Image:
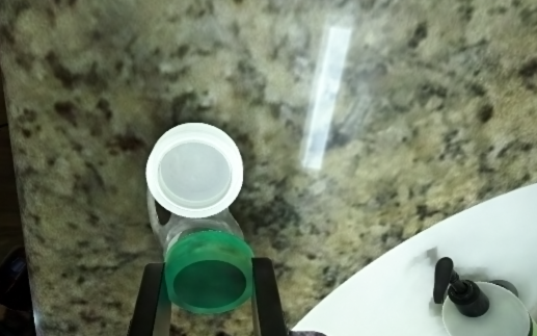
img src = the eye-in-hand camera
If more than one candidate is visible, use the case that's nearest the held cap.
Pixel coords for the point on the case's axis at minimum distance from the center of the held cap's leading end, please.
x=199, y=267
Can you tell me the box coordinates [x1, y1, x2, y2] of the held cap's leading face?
[164, 230, 254, 292]
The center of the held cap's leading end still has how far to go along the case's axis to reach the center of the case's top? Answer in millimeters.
5.9 mm
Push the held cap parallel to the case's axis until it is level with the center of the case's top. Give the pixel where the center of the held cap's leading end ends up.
x=210, y=252
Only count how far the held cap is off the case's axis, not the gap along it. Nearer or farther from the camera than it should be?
nearer
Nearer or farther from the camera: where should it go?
farther
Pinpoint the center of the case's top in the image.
x=200, y=256
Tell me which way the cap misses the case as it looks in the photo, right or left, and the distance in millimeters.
Right, 3.4 millimeters
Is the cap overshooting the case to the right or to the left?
right
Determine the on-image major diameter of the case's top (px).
75 px
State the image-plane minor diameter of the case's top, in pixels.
60 px
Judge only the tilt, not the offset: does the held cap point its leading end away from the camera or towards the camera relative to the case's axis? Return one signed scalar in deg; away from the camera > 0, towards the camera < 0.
-9
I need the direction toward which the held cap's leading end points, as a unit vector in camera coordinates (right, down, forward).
[-0.06, -0.52, 0.85]
